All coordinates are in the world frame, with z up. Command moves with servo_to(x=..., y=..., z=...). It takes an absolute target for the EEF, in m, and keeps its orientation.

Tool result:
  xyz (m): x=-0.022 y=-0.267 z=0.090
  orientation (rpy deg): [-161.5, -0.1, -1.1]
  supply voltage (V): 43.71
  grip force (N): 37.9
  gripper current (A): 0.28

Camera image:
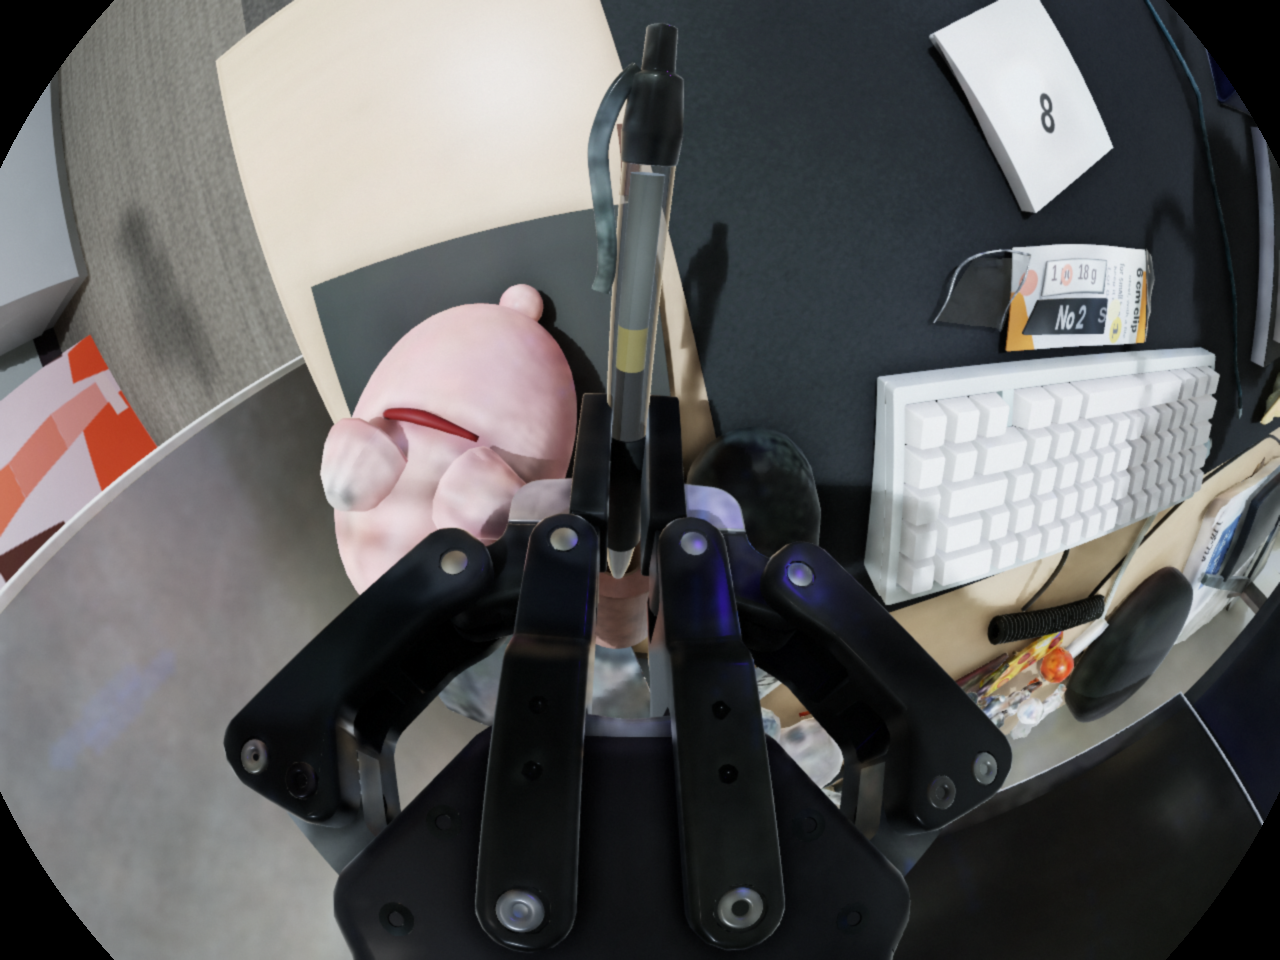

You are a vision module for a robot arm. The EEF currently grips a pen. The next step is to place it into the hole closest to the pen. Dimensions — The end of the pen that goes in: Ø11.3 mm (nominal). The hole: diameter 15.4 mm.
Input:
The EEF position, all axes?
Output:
x=-0.022 y=-0.267 z=0.090
